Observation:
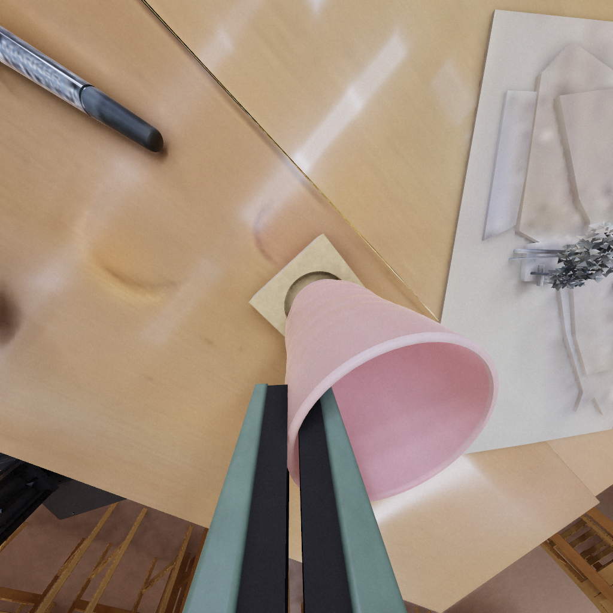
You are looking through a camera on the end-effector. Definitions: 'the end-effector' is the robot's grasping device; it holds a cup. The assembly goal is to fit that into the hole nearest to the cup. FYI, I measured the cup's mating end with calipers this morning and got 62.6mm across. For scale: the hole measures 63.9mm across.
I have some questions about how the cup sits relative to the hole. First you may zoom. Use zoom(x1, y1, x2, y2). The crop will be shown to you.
zoom(220, 190, 500, 470)
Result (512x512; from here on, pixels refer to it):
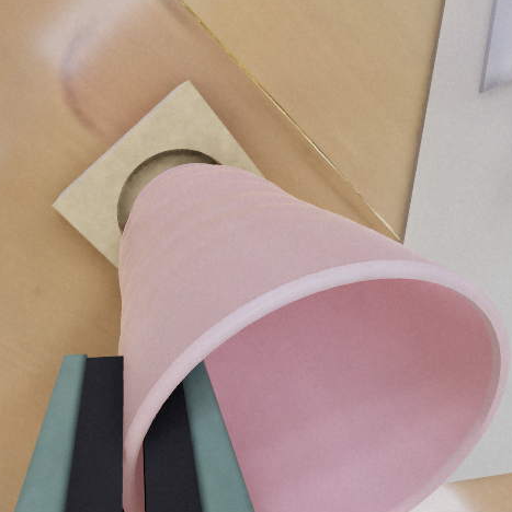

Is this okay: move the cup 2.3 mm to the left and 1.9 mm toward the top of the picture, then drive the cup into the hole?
No. Tilt the cup's tail end 4 degrees to the left and 5 degrees toward the top of the picture, pivoting on its leading end. Then make that move, and push it straight in.
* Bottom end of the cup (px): [191, 225]
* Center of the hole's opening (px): [179, 212]
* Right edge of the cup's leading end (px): [250, 222]
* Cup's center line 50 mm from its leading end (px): [234, 284]
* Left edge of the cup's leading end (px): [128, 229]
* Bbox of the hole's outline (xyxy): [117, 149, 240, 269]
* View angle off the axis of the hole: 18 degrees
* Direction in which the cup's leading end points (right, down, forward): [-0.19, -0.35, 0.92]
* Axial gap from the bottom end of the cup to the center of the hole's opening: 17.8 mm
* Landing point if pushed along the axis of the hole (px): [184, 215]
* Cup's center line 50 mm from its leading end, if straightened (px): [224, 272]
